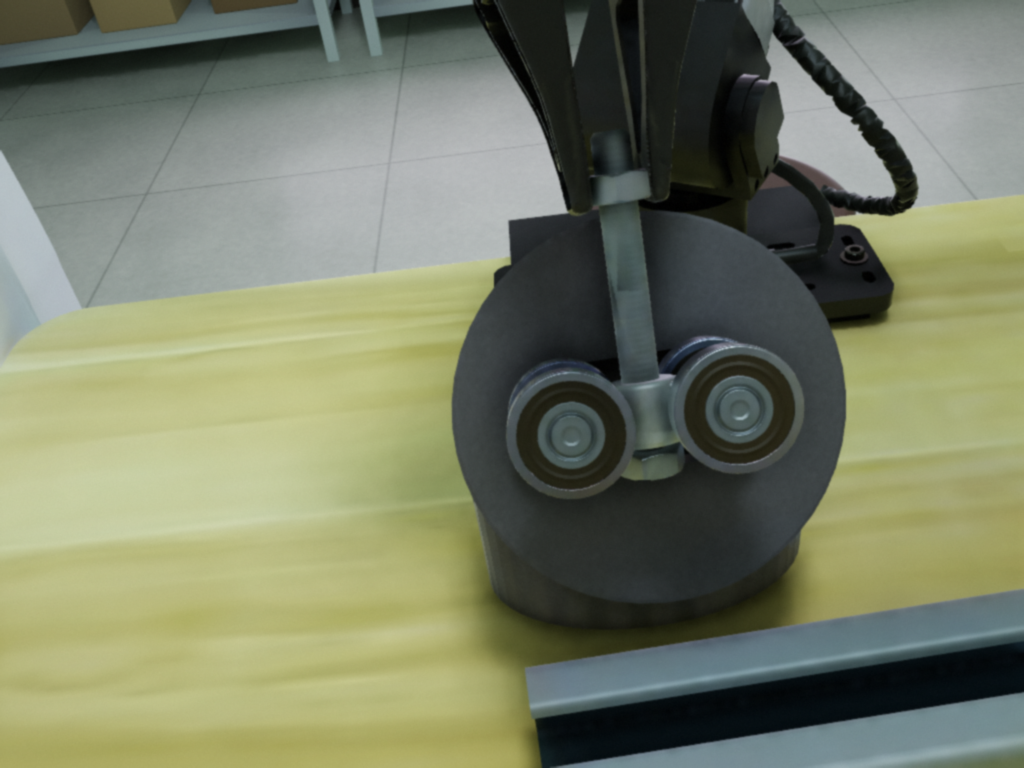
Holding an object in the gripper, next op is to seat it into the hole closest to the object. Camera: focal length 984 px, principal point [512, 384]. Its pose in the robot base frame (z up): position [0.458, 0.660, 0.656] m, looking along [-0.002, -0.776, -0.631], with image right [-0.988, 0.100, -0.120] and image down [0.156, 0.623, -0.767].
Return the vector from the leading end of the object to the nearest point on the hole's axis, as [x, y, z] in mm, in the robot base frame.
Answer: [-4.4, 2.0, -3.0]

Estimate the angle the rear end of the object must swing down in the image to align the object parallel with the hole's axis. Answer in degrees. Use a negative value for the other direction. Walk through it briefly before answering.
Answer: Leading end at [635, 402]
30 mm back along its center line: [647, 414]
If it were straight, that would be at [649, 413]
The difference has a component of 1.6 px down in the image
At about 3.47 px/mm, that's 1.6 / 3.47 = 0.5 mm
Its rear end leans asin(0.5 / 30) = 1° that way, so its leading end points up in the image
Answer: -1

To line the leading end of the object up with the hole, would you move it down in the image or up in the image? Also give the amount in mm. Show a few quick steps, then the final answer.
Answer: Leading end at [635, 402], hole at [649, 410]
Gap along the axis ≈ 1.3 mm
Pushed straight in, it lands at [634, 401]
Its miss has a component of 9.1 px up in the image
Scale that way ≈ 3.13 px/mm
Offset = 9.1 / 3.13 = 2.9 mm
Answer: 2.9 mm down

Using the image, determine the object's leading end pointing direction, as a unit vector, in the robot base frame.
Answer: [-0.03, -0.84, -0.55]
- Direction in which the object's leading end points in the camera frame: [0.01, -0.10, 0.99]
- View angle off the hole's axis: 11 degrees
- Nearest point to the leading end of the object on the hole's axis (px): [650, 411]
